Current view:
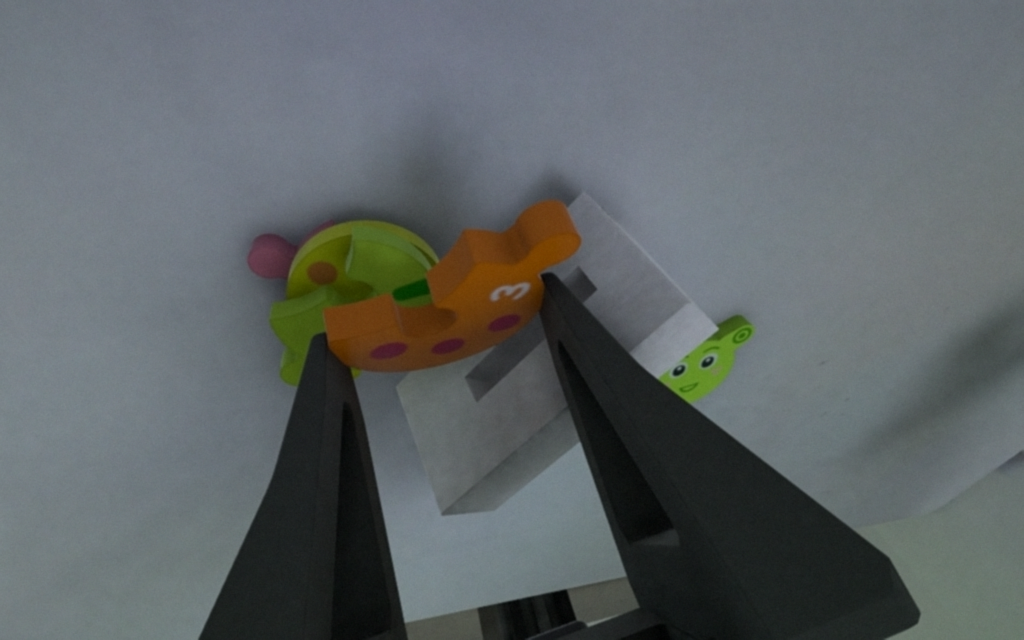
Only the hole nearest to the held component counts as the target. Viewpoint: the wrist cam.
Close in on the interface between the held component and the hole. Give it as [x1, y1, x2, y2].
[300, 80, 740, 520]
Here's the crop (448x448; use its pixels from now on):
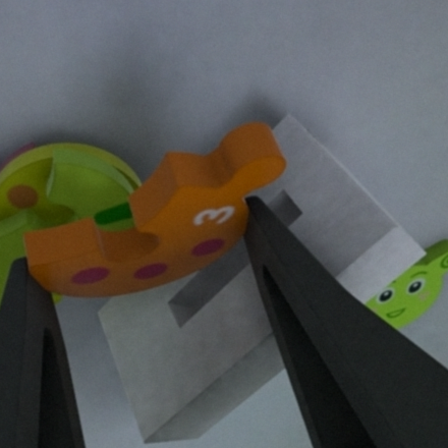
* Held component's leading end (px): (202, 252)
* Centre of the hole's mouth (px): (229, 261)
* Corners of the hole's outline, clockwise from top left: (167, 302), (283, 189), (303, 213), (179, 328)
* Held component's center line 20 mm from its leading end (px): (154, 239)
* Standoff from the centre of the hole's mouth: 12 mm
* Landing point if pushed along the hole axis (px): (228, 262)
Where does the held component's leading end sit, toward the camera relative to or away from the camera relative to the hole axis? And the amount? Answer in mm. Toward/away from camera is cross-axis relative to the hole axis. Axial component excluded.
0 mm
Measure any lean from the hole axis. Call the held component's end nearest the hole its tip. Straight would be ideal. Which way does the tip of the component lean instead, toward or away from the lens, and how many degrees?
Away from the lens, 6°
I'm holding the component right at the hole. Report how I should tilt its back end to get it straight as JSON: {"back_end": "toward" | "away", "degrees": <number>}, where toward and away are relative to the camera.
{"back_end": "away", "degrees": 6}
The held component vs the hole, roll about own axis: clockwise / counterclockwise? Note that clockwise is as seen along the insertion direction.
Clockwise
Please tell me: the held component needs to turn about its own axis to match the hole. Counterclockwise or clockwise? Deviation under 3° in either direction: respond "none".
Counterclockwise
